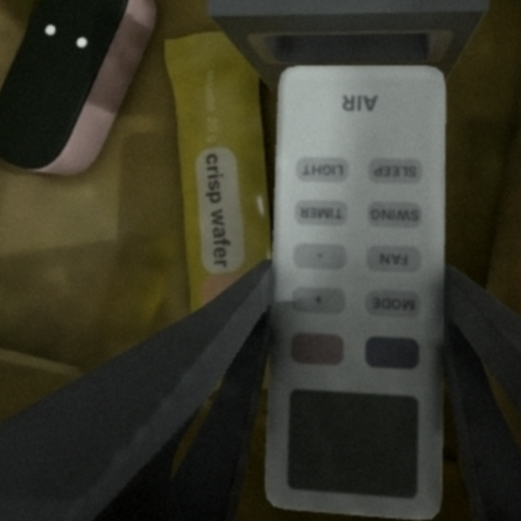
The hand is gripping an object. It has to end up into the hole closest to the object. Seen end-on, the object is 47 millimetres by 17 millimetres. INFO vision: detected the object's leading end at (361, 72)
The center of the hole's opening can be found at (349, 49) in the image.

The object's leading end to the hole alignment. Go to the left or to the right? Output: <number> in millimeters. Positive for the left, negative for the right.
4

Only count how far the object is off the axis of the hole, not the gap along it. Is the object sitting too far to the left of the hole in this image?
No

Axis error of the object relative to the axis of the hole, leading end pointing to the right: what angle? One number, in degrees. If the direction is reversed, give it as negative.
0

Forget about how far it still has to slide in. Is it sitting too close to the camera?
Yes

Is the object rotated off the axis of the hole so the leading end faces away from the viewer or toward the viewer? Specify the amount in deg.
toward, 1°

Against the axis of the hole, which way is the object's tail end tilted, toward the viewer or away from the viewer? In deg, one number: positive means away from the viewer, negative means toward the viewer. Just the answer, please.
1

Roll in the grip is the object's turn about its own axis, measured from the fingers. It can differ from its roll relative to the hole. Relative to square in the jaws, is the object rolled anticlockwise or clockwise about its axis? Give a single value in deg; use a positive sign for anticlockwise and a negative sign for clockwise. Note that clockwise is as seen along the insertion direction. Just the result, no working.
3

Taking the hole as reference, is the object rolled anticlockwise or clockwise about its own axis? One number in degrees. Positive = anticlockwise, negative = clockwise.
-1
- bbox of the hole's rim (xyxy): [260, 32, 438, 62]
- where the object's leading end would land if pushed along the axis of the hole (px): (361, 45)
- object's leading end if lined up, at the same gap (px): (349, 75)
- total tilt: 1°
